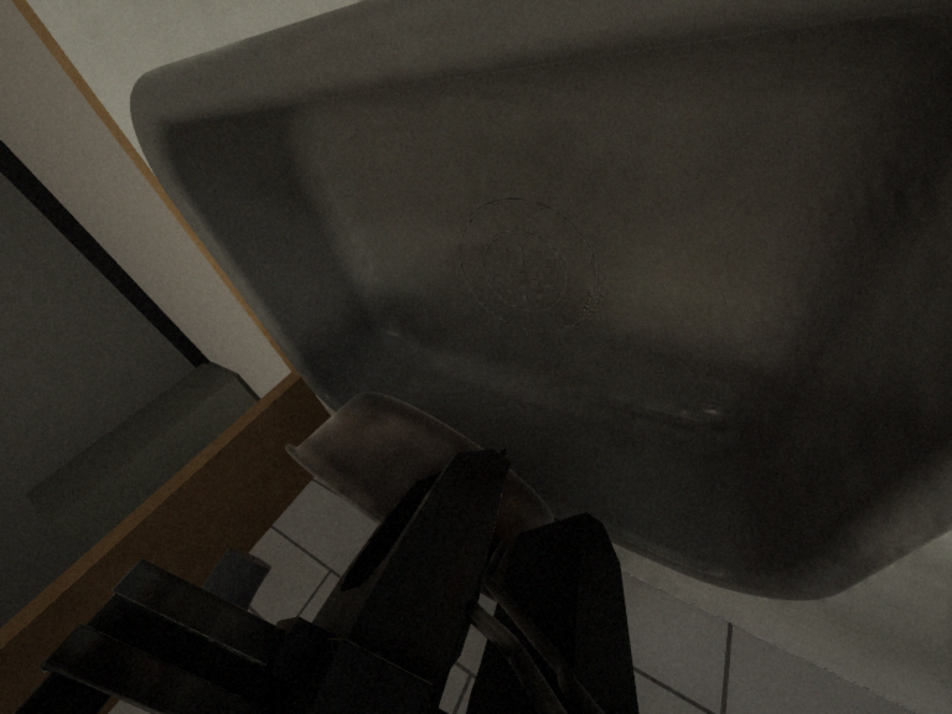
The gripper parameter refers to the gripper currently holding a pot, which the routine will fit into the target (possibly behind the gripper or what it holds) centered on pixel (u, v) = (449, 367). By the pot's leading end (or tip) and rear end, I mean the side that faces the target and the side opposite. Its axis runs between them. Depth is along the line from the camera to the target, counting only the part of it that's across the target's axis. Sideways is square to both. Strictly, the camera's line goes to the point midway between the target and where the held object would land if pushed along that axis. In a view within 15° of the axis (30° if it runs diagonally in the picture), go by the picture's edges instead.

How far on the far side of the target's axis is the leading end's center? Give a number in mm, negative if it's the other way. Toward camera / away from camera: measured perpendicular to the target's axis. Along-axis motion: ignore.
+26.0
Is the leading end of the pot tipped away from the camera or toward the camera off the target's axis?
toward
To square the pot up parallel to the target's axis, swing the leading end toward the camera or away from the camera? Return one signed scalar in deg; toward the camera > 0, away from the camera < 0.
-11.9
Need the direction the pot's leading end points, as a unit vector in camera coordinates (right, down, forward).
[0.52, -0.76, 0.39]
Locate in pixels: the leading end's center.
[455, 455]
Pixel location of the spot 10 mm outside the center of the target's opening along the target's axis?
[433, 388]
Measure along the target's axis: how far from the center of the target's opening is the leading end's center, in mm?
14.4 mm
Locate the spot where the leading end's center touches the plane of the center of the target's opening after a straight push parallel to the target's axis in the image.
[473, 425]
